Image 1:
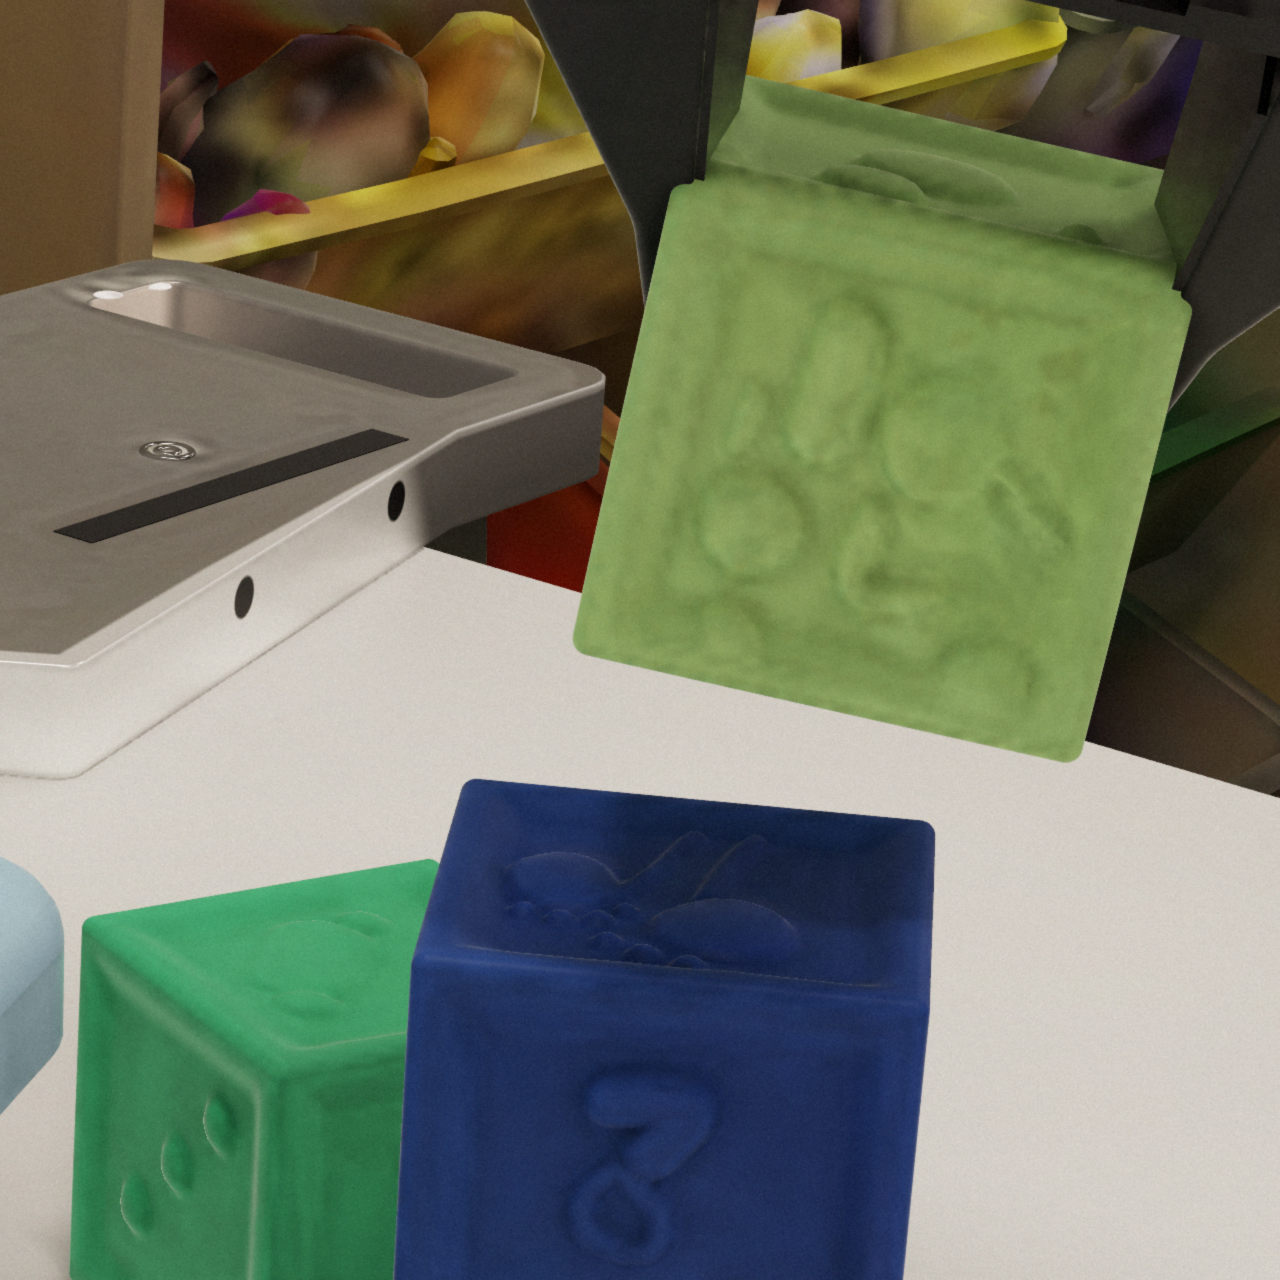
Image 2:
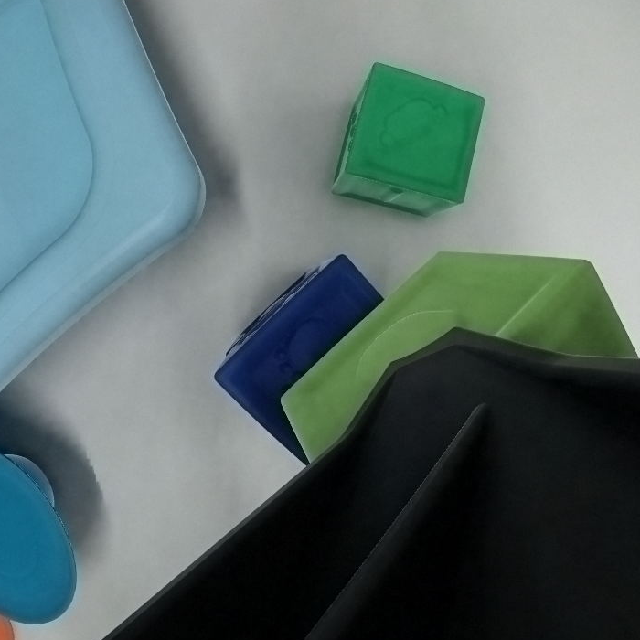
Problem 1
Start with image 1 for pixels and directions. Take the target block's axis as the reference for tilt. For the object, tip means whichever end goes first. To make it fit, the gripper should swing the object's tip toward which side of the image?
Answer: Right

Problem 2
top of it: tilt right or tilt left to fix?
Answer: left

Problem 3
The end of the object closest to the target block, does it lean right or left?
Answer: It leans left.

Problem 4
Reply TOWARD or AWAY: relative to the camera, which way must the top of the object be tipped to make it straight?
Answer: TOWARD

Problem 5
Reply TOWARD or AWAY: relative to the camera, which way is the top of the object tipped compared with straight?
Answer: AWAY

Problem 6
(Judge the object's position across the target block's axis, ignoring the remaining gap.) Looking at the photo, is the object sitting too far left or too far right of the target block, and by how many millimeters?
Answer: Too far right, 14 mm

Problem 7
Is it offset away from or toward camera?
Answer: Away

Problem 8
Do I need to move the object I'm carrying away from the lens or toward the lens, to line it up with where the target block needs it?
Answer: I need to move it toward the lens.

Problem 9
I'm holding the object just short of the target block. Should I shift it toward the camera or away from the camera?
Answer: I should shift it toward the camera.
